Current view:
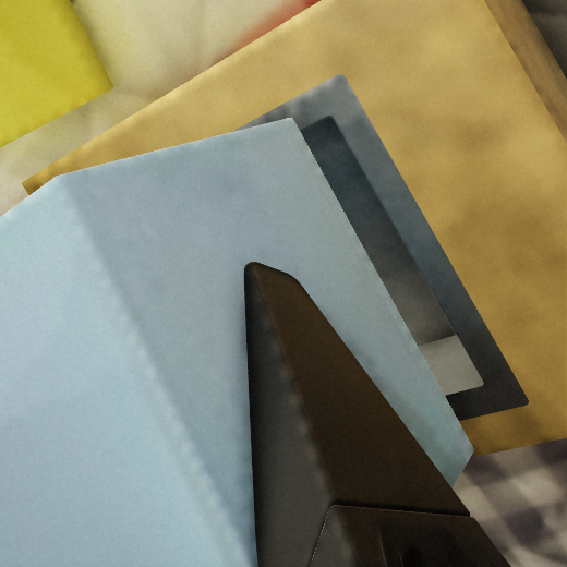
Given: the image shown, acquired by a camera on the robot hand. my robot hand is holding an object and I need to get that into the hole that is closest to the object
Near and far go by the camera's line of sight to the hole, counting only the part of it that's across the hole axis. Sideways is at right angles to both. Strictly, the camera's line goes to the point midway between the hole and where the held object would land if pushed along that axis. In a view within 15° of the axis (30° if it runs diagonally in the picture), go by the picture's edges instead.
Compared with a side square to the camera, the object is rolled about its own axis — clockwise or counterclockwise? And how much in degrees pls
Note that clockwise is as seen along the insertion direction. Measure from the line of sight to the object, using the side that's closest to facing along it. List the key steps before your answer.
Across its leading end, its midline runs from (171, 194) to (328, 493)
Square to the camera, that would run from (159, 204) to (344, 487)
So it's rolled about 7° clockwise
Answer: clockwise, 7 deg

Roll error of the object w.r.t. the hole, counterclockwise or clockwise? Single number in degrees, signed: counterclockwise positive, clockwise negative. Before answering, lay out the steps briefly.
Across its leading end, its midline runs from (171, 194) to (328, 493)
Matched to the hole, that would run from (180, 189) to (316, 496)
So it's rolled about 5° counterclockwise
Answer: 5

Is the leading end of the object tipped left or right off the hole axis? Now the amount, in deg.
right, 12 deg

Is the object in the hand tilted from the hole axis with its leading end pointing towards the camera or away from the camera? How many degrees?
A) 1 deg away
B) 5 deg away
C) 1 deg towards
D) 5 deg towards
B

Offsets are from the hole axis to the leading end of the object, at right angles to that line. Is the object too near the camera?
Yes

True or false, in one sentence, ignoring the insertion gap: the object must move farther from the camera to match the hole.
True, it must move farther from the camera.
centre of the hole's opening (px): (280, 299)
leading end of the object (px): (246, 338)
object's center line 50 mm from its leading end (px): (67, 457)
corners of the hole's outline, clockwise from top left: (106, 228), (330, 114), (489, 383), (240, 447)
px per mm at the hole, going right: 4.8
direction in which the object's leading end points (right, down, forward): [0.58, -0.13, 0.80]
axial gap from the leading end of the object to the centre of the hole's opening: 24.5 mm
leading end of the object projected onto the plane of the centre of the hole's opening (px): (287, 278)
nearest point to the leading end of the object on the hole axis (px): (239, 360)
